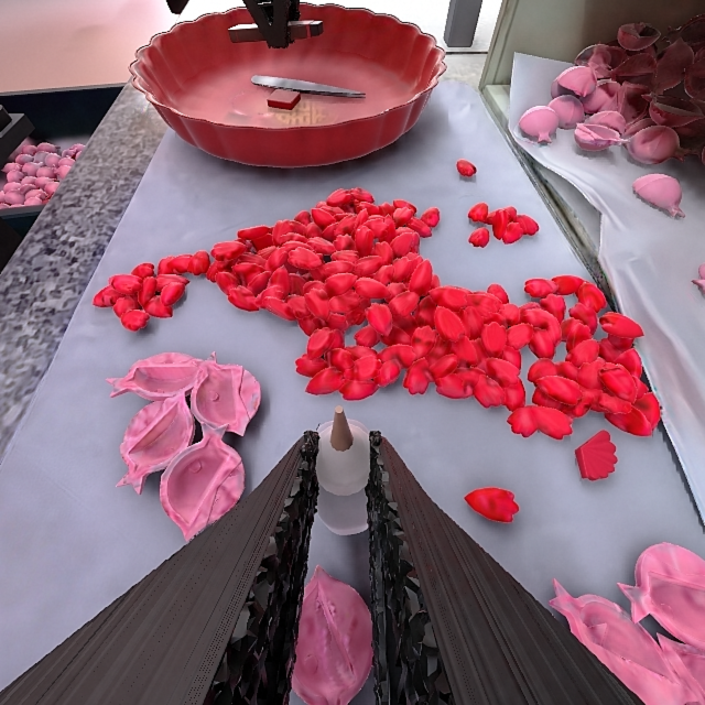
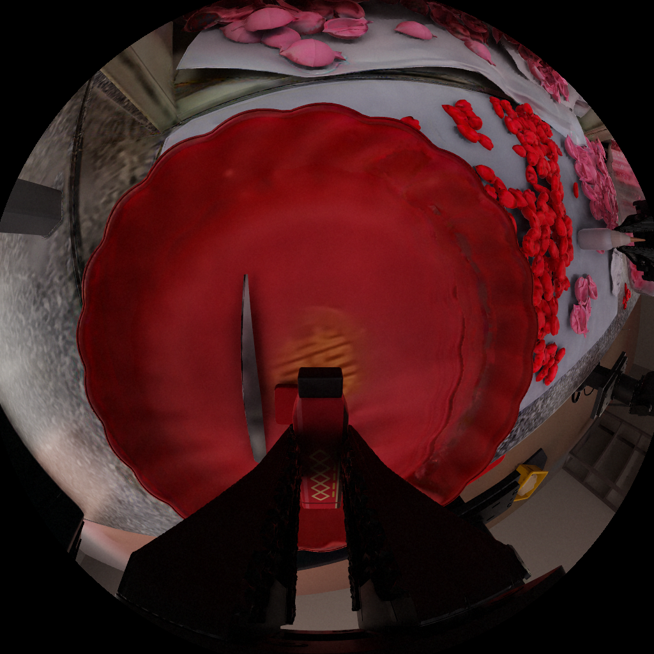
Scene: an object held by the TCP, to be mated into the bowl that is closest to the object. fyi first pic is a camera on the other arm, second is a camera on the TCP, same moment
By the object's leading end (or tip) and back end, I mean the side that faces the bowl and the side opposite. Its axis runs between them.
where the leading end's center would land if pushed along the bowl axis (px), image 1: [279, 48]
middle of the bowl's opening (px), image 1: [292, 51]

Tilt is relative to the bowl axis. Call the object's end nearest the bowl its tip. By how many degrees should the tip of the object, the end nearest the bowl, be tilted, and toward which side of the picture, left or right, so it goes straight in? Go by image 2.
6° to the left
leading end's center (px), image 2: [320, 448]

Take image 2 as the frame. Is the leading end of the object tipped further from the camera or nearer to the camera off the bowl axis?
nearer

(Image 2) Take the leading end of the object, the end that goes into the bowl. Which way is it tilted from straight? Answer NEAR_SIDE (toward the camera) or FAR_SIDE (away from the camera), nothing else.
NEAR_SIDE

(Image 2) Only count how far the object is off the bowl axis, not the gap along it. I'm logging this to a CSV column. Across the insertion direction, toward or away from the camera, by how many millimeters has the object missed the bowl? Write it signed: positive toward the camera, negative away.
-12.1
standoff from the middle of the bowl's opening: 6.5 mm
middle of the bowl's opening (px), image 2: [326, 413]
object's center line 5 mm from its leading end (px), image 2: [320, 457]
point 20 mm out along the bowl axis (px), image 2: [334, 444]
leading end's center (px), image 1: [277, 38]
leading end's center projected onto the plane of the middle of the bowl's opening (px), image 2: [319, 438]
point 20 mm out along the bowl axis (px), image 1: [288, 18]

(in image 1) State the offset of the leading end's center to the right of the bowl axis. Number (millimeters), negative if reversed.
-10.5
